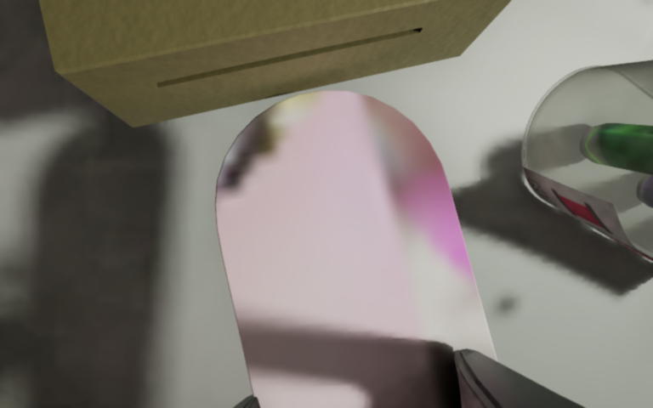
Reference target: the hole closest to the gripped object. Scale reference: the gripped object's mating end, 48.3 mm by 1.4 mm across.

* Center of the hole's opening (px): [294, 56]
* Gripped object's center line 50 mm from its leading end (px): [365, 331]
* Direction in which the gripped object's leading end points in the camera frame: [-0.25, -0.97, 0.07]
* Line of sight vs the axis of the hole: 63.7 deg
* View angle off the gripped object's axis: 69.0 deg
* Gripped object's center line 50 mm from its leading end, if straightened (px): [368, 330]
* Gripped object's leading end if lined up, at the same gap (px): [298, 71]
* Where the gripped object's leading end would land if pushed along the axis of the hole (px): [300, 80]
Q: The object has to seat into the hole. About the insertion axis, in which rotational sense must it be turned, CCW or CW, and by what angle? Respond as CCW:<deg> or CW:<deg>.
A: CW:4.8
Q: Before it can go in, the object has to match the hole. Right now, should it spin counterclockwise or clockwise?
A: clockwise
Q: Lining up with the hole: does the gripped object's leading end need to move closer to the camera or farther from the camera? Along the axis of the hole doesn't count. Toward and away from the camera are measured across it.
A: Closer
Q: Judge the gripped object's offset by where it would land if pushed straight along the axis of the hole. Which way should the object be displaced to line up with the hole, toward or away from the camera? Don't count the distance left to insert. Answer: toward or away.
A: toward
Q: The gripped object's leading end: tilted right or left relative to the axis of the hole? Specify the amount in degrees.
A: Right, 0.9 deg
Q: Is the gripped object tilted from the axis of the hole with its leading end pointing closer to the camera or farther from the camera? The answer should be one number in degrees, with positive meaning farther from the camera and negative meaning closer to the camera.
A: 0.0
